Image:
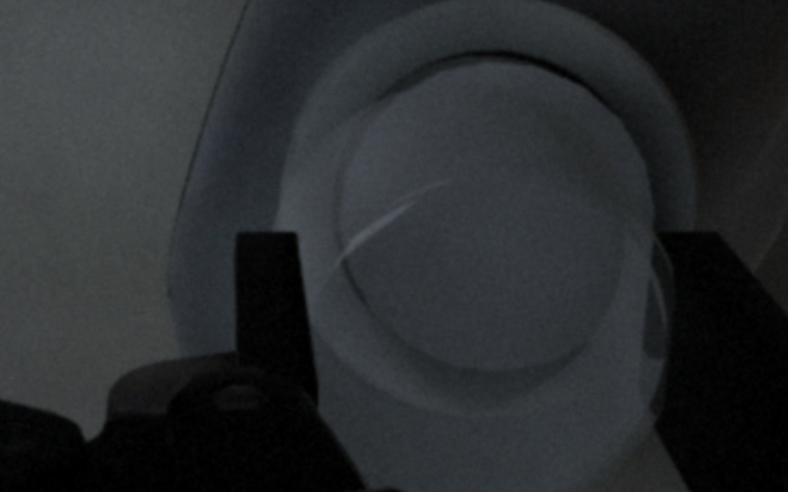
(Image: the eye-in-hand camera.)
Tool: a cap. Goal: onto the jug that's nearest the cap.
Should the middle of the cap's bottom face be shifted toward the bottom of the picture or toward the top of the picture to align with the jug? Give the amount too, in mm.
up, 4 mm

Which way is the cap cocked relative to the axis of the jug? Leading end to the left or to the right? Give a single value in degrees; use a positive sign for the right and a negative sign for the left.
-6

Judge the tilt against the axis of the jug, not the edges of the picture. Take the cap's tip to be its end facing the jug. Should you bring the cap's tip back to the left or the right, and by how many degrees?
The right, 6°

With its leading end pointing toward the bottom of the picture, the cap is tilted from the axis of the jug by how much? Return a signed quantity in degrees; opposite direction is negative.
-16

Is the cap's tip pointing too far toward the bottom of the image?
No
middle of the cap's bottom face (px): (450, 258)
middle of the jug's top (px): (496, 217)
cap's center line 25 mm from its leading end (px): (484, 351)
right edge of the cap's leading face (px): (635, 252)
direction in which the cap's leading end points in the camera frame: [-0.02, -0.34, 0.94]
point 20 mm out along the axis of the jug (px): (509, 236)

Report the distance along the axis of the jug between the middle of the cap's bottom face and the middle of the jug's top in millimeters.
Hard to tell when looking along the axis: about 5 to 25 mm. A side view would settle it.
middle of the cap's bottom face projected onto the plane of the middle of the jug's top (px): (447, 250)
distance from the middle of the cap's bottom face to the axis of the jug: 8 mm
